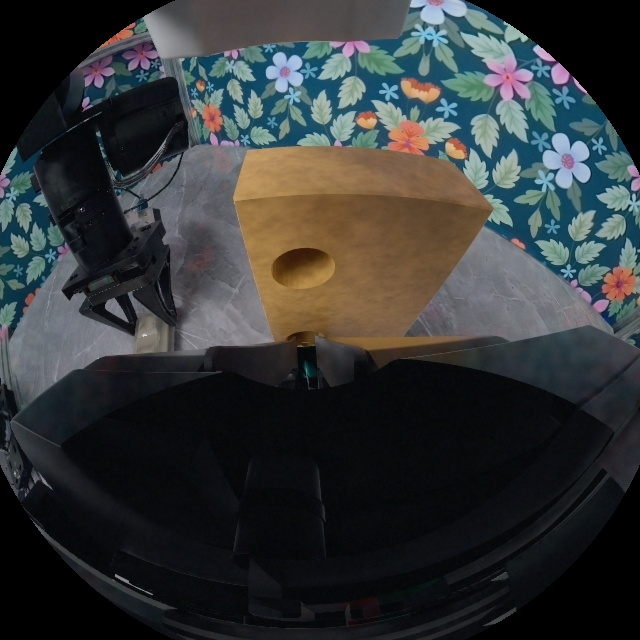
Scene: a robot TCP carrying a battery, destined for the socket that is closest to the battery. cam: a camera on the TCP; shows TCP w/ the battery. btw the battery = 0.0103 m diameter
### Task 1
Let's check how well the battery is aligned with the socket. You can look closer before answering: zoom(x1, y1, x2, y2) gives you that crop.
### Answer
zoom(240, 310, 340, 410)
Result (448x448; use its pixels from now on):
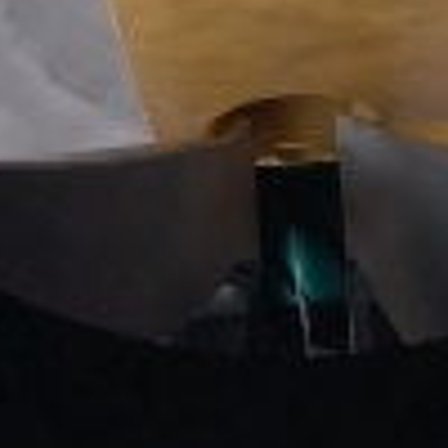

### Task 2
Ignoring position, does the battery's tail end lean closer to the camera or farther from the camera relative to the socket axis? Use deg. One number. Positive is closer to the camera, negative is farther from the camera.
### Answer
-27
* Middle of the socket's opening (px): (291, 132)
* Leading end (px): (295, 145)
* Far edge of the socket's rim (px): (294, 164)
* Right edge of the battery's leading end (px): (352, 140)
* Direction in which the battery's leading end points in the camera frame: [-0.07, -1.00, 0.02]
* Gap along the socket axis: 1.5 mm
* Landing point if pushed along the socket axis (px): (293, 129)
